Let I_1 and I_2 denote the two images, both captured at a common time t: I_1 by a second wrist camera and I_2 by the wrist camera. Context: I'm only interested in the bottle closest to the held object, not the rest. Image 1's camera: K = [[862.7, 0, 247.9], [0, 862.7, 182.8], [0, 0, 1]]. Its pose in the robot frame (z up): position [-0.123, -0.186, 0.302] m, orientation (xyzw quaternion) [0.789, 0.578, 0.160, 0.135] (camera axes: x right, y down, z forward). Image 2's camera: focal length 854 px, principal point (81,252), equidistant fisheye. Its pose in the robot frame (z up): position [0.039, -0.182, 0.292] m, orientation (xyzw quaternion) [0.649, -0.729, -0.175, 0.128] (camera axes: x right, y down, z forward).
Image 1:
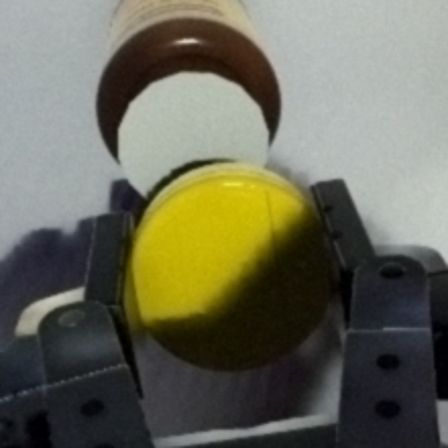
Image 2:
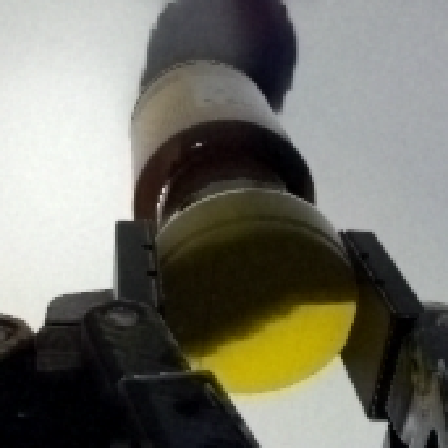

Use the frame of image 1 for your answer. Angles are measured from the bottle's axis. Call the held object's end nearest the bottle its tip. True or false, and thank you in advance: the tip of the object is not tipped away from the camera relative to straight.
False
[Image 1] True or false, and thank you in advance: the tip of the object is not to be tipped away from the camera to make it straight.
True
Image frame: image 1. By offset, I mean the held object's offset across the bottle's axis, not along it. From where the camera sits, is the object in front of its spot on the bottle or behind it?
behind
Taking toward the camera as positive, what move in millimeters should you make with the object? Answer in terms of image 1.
11.5 mm
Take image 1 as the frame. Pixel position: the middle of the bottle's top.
(193,145)
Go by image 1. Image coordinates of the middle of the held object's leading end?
(229,256)
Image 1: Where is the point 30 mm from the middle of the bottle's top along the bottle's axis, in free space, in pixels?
(199,196)
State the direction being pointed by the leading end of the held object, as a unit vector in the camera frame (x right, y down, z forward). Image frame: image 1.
[-0.05, -0.21, 0.98]
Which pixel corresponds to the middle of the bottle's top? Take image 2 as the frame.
(237,250)
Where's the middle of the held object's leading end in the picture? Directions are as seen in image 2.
(245,274)
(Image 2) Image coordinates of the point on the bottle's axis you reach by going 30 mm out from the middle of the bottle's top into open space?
(255,310)
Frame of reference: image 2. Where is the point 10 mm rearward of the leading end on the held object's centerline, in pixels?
(251,306)
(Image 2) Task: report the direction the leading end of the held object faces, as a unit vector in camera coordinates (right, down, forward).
[0.03, -0.60, 0.80]
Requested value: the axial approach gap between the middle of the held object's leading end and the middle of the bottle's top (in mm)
36.5 mm
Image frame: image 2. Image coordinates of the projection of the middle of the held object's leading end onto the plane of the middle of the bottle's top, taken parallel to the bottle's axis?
(224,205)
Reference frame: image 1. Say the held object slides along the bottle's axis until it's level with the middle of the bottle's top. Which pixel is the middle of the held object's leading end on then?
(218,186)
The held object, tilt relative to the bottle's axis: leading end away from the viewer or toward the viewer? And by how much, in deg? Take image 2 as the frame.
Toward, 11 degrees
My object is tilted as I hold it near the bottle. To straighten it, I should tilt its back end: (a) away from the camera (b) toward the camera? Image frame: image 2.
b
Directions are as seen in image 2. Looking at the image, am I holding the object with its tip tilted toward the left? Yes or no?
No
